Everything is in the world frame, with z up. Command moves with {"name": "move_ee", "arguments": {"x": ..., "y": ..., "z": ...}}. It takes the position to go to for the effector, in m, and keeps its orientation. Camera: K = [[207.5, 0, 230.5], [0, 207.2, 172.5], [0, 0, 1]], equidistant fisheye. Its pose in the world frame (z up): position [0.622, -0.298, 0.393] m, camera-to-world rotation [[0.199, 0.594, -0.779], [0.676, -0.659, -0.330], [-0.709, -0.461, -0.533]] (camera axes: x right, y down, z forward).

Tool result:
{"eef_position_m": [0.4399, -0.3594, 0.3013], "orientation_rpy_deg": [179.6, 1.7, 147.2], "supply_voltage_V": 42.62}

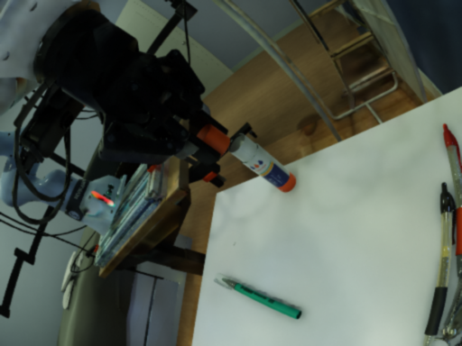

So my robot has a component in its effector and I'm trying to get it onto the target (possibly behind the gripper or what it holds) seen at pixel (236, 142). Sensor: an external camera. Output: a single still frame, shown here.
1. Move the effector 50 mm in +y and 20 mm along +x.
{"name": "move_ee", "arguments": {"x": 0.4599, "y": -0.3094, "z": 0.3013}}
